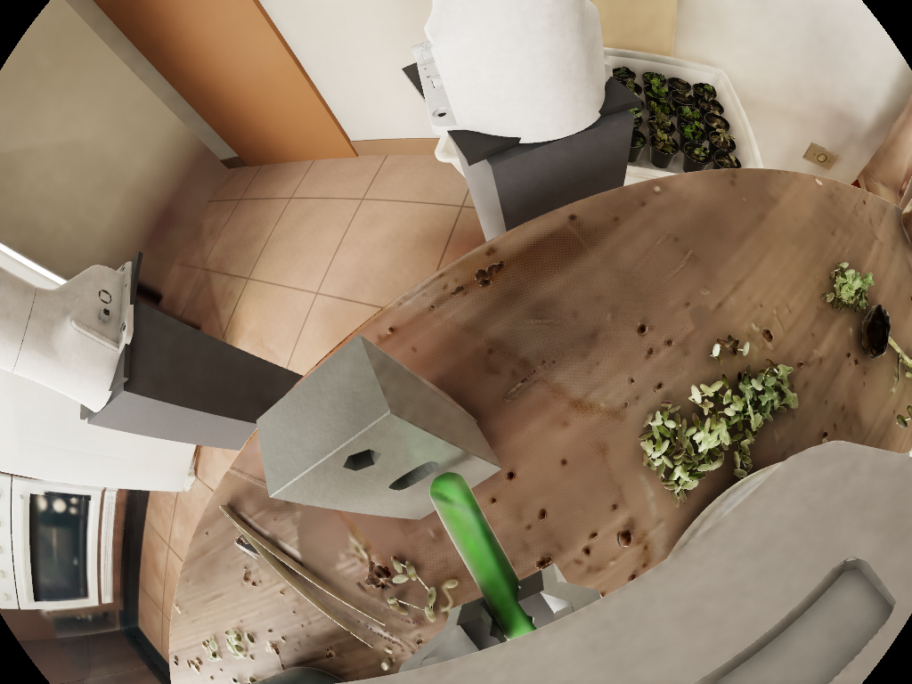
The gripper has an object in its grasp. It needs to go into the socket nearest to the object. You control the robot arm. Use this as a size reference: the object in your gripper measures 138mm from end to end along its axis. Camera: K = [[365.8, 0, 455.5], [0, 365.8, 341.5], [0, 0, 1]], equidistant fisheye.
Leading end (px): (441, 475)
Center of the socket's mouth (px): (414, 476)
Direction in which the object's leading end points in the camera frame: [-0.43, -0.76, 0.49]
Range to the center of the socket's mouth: 14.2 cm
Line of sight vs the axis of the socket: 68°
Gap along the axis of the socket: 3.2 mm
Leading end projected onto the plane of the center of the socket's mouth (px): (438, 468)
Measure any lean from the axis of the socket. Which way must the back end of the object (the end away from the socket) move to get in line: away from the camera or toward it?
Toward it
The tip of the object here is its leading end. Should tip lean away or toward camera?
away
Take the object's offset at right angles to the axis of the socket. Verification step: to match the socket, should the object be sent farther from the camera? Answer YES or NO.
NO
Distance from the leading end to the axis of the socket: 9.7 mm
